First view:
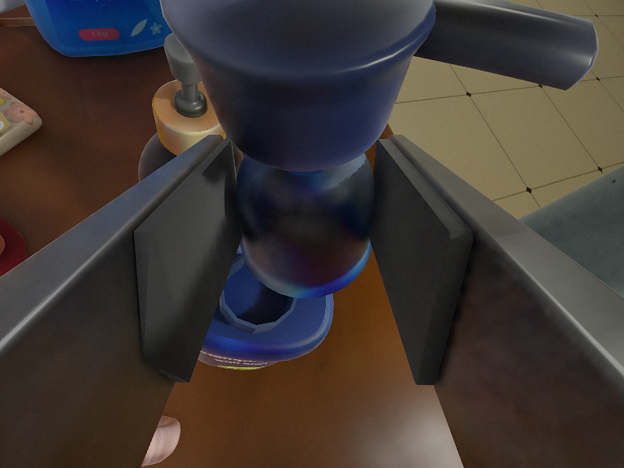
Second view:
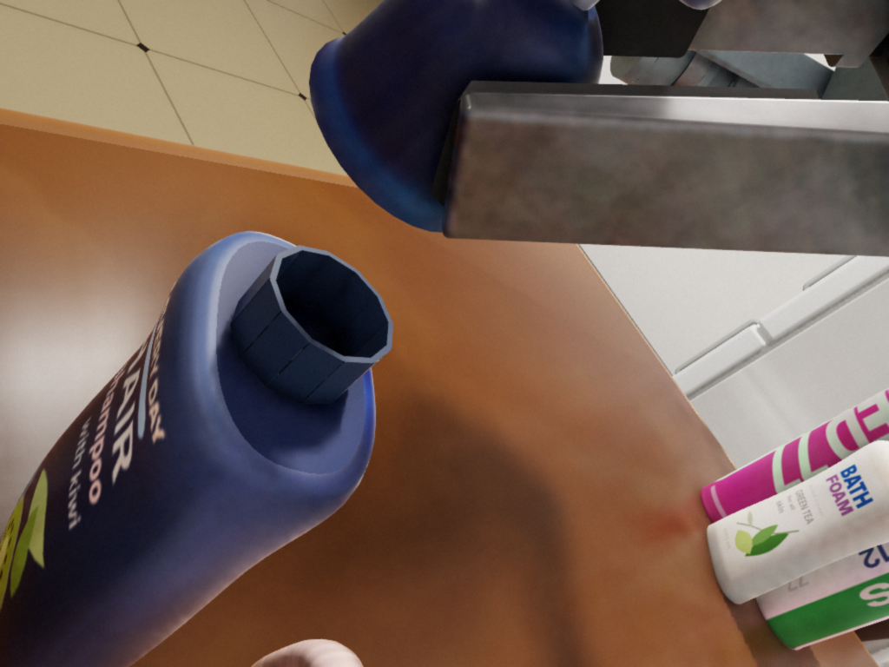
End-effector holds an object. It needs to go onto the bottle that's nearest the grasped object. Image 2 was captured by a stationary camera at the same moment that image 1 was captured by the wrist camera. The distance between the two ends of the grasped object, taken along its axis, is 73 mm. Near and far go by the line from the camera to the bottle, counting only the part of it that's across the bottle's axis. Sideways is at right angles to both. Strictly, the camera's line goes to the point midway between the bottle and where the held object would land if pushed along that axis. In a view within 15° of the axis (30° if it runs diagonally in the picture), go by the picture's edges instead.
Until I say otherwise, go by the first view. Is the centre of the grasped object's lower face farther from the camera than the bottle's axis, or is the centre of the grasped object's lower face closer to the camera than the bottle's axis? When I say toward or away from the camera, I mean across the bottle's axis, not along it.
Farther
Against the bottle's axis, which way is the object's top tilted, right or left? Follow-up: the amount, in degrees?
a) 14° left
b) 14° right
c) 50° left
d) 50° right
a
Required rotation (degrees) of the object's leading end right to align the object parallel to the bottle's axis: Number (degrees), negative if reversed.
-14
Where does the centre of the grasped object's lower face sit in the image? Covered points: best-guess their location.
[306, 233]
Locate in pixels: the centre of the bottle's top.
[260, 287]
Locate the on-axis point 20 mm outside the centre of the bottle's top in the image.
[268, 273]
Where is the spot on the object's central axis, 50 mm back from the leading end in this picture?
[304, 114]
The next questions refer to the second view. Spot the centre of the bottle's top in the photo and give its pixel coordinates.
[335, 302]
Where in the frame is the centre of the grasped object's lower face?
[406, 133]
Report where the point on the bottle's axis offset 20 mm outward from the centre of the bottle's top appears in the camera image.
[391, 243]
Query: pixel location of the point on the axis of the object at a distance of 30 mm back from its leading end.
[523, 26]
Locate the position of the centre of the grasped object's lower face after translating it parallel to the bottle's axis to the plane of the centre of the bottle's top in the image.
[297, 260]
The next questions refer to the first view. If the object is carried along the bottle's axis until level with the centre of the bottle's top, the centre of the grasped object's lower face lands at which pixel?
[283, 269]
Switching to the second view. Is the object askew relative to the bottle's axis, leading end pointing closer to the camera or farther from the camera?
Farther
